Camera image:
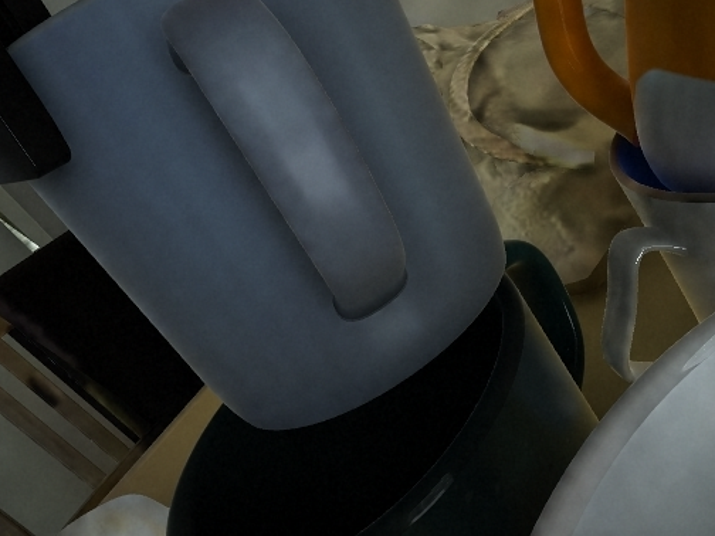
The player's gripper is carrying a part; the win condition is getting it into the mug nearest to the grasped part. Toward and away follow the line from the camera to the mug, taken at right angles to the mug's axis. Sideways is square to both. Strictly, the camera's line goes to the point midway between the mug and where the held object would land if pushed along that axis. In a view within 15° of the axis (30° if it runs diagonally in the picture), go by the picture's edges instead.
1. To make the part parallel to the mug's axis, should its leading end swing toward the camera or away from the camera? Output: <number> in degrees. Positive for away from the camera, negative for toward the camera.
4
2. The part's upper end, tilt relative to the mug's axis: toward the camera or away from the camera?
Away
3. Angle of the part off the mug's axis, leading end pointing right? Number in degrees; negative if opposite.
-5
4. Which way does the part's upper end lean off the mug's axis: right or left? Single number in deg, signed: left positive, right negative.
-5
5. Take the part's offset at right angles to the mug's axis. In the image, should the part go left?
Yes
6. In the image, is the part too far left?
No
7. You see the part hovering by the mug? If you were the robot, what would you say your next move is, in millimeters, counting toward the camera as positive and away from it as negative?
+6.8 mm
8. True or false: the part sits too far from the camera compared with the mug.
True
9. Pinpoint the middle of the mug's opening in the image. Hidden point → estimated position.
(339, 383)
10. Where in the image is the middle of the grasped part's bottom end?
(375, 316)
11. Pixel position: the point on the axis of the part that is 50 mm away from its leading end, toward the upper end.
(271, 151)
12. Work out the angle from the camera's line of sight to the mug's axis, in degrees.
61 deg
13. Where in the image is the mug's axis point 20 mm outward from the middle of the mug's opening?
(290, 325)
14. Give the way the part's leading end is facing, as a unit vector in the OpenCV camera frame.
[0.46, 0.85, 0.26]
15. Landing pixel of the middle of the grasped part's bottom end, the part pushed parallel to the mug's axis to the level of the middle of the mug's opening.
(384, 328)
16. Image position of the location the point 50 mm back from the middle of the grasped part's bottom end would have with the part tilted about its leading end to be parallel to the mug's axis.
(257, 161)
